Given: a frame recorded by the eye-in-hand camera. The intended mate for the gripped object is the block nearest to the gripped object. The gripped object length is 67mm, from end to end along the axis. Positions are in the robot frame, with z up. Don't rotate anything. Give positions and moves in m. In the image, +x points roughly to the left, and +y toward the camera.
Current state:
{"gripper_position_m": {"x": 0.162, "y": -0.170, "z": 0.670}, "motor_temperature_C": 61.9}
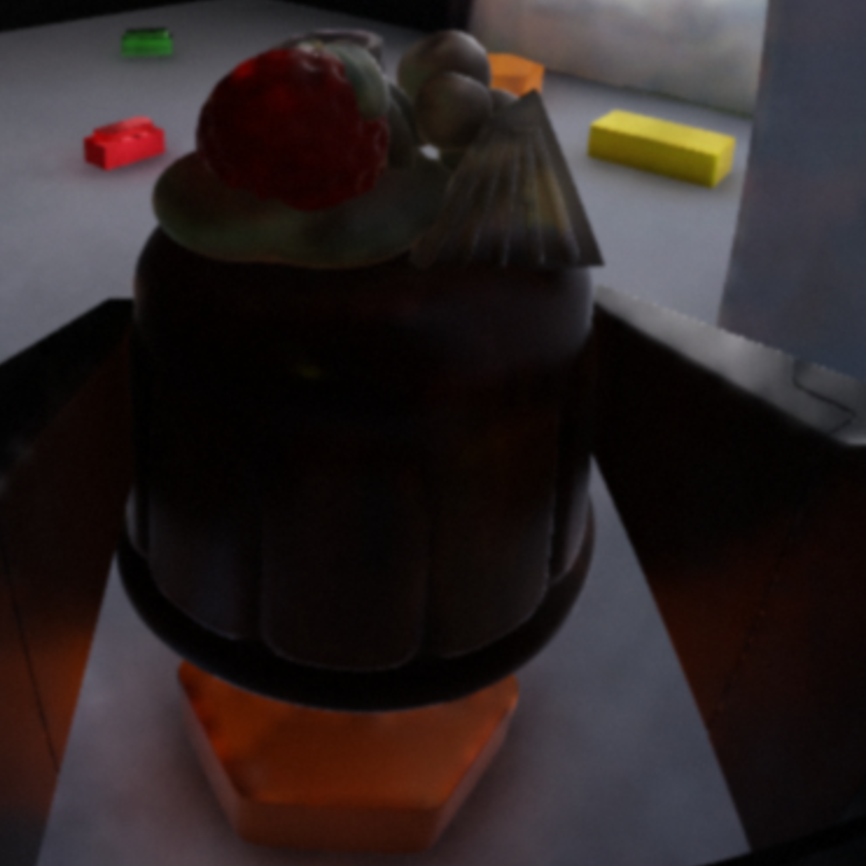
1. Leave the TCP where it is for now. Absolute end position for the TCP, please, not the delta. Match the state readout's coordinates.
{"x": 0.162, "y": -0.170, "z": 0.670}
